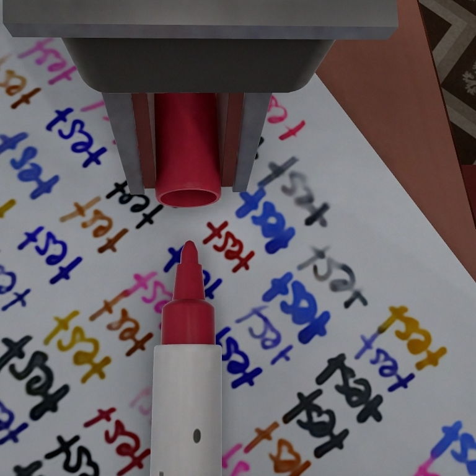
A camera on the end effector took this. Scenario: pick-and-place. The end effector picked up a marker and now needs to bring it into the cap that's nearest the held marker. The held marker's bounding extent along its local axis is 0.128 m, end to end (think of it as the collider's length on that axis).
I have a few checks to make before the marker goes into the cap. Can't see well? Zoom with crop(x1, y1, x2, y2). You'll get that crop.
crop(70, 160, 310, 400)
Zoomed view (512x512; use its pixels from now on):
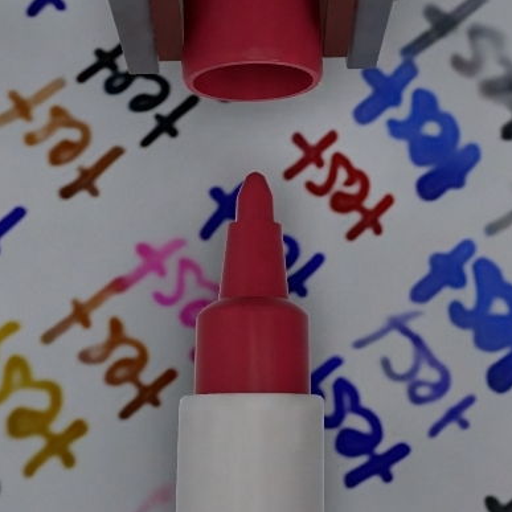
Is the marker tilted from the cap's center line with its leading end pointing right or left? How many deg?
Right, 3.0 degrees
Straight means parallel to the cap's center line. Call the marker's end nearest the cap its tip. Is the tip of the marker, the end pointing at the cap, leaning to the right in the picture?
Yes
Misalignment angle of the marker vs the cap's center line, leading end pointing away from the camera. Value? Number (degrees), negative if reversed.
0.7
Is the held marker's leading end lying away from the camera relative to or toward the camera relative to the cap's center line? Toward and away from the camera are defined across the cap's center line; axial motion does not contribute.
Away
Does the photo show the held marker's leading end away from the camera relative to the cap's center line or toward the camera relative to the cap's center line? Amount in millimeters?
Away, 7.6 mm
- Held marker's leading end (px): (255, 170)
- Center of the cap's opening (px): (253, 82)
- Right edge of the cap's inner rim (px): (313, 80)
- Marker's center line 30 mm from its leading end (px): (251, 424)
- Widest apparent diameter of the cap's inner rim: 121 px
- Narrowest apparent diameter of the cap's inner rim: 36 px
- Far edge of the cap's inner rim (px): (253, 100)
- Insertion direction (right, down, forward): [-0.06, -0.97, 0.23]
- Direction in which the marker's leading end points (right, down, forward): [-0.01, -0.97, 0.24]
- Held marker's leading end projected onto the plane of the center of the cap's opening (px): (253, 101)
